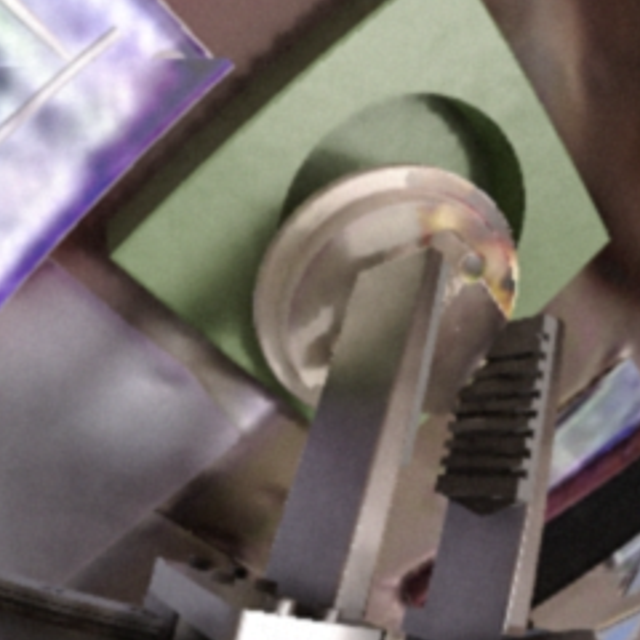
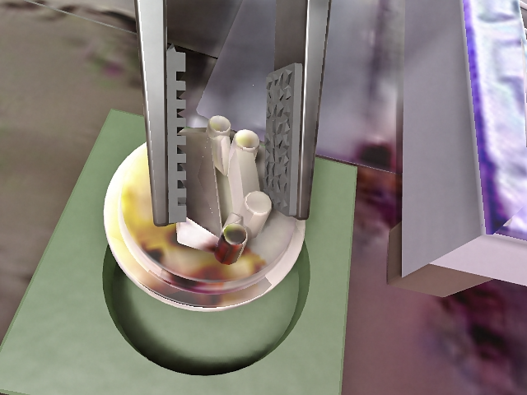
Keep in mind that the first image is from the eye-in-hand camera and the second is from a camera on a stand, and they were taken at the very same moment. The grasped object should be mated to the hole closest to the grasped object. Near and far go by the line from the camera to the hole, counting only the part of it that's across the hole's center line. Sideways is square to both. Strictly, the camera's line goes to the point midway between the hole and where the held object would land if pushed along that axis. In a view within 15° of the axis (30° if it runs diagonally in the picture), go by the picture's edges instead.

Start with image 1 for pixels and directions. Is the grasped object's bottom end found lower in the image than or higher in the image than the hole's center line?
lower

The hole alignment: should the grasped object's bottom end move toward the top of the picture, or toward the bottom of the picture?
up

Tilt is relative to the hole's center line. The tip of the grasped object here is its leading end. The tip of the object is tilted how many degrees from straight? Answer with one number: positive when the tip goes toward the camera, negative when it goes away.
-5°
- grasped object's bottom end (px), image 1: (389, 296)
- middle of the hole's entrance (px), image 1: (411, 232)
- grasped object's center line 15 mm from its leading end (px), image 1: (412, 323)
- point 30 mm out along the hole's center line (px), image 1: (476, 281)
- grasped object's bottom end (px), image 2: (209, 213)
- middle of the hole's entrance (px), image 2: (210, 263)
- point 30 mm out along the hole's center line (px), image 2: (214, 232)
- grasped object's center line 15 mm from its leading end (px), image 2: (215, 192)
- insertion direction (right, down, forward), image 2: [-0.15, 0.44, 0.89]
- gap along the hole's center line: 7.0 mm
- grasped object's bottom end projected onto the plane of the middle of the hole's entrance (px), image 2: (208, 221)
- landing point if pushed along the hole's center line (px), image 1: (377, 284)

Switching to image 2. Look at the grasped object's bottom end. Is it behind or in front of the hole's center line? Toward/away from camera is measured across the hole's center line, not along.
behind

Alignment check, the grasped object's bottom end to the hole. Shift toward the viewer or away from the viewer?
toward
